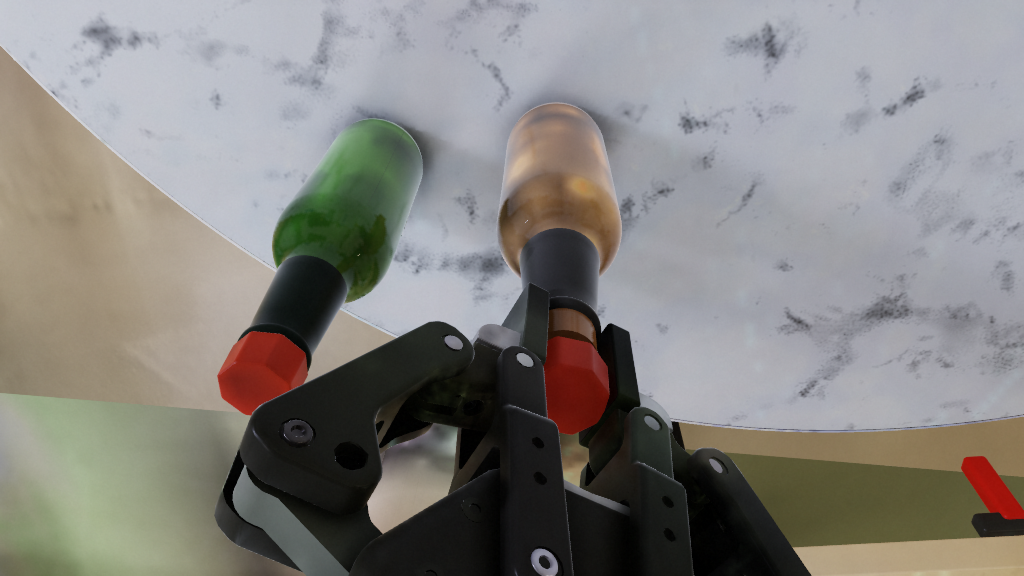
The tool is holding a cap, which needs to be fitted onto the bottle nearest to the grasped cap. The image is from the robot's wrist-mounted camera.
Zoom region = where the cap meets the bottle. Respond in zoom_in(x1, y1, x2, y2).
zoom_in(500, 320, 630, 450)
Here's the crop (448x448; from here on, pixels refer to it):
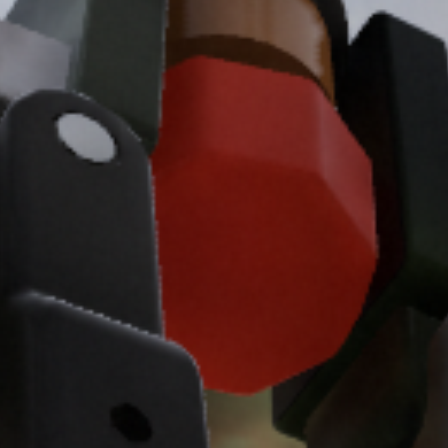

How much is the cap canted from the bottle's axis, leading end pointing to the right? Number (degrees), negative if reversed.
0.1

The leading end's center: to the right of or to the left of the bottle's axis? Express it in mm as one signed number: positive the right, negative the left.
0.1

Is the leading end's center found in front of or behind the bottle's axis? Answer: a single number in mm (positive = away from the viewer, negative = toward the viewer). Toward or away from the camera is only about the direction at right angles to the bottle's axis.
1.8

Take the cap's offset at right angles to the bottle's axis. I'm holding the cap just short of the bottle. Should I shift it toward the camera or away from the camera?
I should shift it toward the camera.

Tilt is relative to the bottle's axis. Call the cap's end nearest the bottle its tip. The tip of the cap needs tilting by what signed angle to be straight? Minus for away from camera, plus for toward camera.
+6.0°

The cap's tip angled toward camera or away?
away

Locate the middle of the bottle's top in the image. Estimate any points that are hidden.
(217, 130)

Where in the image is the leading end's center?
(221, 181)

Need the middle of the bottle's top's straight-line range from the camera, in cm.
19.2 cm

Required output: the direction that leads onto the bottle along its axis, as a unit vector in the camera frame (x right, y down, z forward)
[0.04, -0.54, 0.84]

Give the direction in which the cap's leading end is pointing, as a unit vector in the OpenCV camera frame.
[0.05, -0.45, 0.89]

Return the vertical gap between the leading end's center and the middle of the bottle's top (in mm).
4.4

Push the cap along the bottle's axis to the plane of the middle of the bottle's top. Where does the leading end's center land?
(219, 147)

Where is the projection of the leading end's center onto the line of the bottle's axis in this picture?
(219, 164)

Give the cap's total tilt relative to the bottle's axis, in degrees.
6.0
